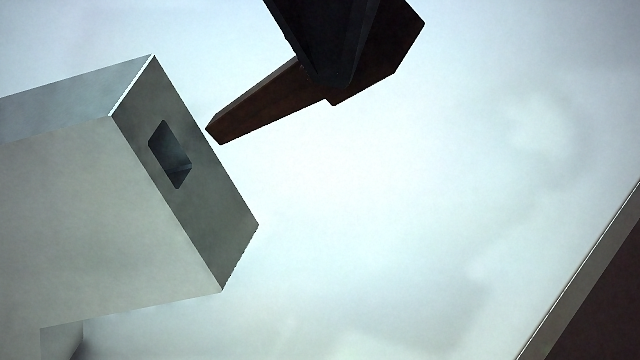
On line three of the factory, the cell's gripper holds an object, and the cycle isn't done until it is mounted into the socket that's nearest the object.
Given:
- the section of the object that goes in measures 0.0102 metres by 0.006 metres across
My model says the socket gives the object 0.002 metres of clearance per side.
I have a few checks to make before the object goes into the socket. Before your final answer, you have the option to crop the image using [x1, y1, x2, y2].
[70, 0, 410, 340]
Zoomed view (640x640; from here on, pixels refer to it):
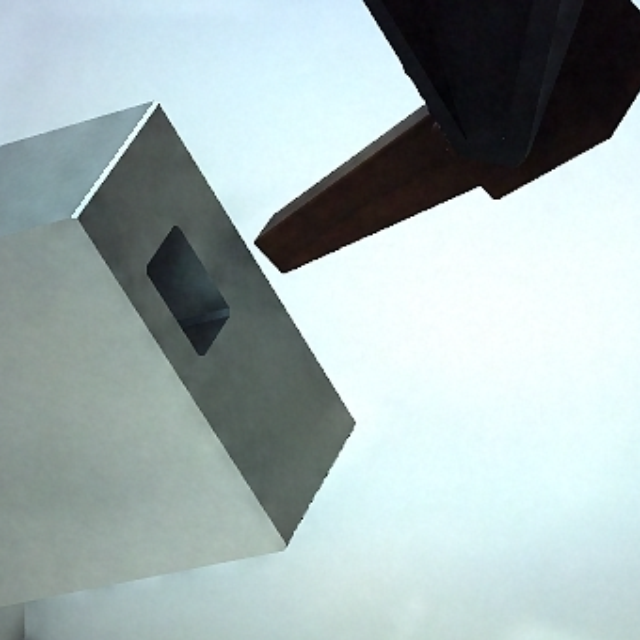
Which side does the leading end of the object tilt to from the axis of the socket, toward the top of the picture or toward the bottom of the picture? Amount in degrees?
10.6 degrees down
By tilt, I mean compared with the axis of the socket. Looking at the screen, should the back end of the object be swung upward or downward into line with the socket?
downward
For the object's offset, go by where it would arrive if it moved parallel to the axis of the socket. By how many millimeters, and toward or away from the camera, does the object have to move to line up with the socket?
3 mm away from the camera.
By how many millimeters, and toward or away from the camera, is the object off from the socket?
3 mm toward the camera.
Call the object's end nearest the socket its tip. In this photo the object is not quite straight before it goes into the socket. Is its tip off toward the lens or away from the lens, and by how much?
Away from the lens, 12.7°
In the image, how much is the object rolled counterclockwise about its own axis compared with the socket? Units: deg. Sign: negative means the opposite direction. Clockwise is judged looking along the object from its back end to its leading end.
0.3
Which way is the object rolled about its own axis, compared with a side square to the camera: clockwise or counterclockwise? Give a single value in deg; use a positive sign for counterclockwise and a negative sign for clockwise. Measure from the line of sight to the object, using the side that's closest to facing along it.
18.1
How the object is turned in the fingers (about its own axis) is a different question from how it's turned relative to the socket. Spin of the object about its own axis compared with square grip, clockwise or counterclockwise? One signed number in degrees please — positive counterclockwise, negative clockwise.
0.4
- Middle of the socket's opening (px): (188, 291)
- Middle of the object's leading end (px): (277, 245)
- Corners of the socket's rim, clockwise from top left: (176, 222), (232, 311), (201, 360), (144, 269)
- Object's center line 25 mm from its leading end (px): (407, 170)
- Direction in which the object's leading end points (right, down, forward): [-0.64, 0.33, 0.70]
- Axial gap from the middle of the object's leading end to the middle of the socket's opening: 1.7 cm
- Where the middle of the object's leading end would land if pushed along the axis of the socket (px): (168, 273)
